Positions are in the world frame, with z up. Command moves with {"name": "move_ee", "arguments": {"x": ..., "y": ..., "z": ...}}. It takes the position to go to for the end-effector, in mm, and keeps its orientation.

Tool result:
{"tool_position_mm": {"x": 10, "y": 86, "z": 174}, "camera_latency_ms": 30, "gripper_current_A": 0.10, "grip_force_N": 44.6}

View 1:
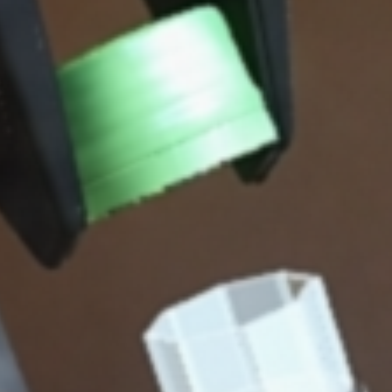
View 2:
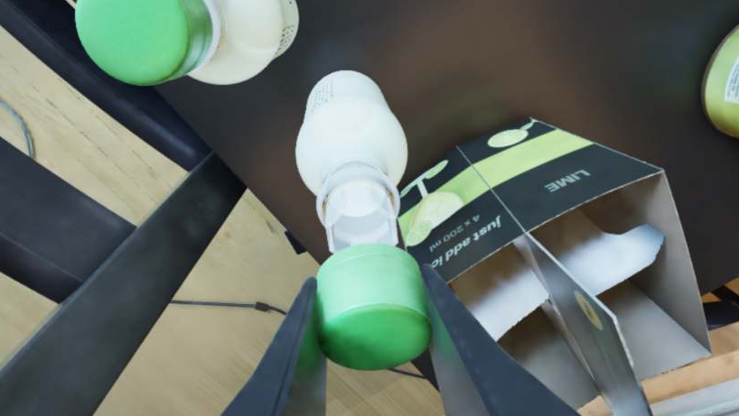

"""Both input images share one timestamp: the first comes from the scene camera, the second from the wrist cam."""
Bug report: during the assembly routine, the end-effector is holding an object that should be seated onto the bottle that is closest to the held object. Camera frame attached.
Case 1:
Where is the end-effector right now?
{"x": 10, "y": 86, "z": 174}
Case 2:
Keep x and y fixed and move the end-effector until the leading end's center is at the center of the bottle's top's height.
{"name": "move_ee", "arguments": {"x": 10, "y": 86, "z": 160}}
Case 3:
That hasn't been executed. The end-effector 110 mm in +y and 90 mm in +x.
{"name": "move_ee", "arguments": {"x": 100, "y": 196, "z": 174}}
